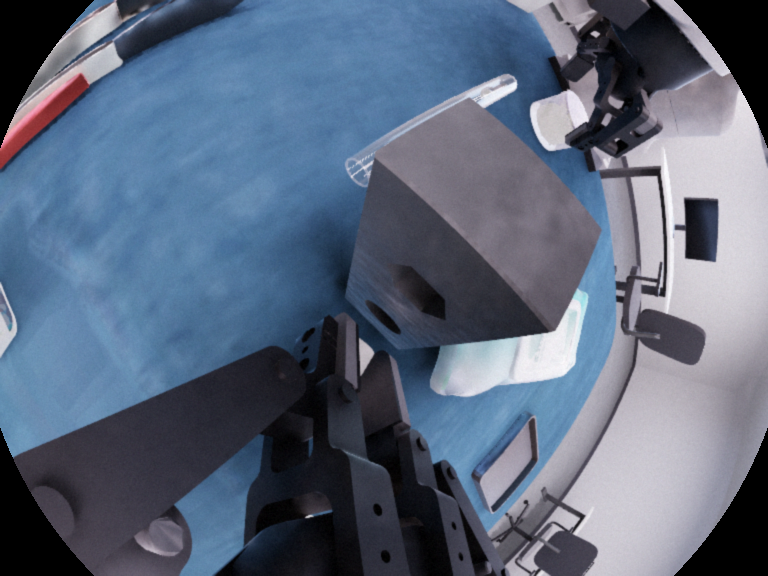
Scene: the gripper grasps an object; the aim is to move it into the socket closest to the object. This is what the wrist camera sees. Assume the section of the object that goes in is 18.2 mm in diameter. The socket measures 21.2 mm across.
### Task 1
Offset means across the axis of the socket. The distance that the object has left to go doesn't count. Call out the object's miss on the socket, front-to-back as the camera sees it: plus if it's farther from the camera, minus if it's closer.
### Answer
-4.3 mm

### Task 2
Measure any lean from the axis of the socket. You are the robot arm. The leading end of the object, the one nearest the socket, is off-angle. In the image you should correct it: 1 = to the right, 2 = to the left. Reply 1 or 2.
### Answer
1

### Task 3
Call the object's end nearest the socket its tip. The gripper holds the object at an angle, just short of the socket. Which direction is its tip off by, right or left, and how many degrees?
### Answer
Left, 8 degrees

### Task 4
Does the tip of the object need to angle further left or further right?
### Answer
Further right

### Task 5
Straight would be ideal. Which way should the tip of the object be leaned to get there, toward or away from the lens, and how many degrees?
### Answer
Toward the lens, 6°

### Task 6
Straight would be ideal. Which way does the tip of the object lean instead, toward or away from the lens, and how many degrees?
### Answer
Away from the lens, 6°
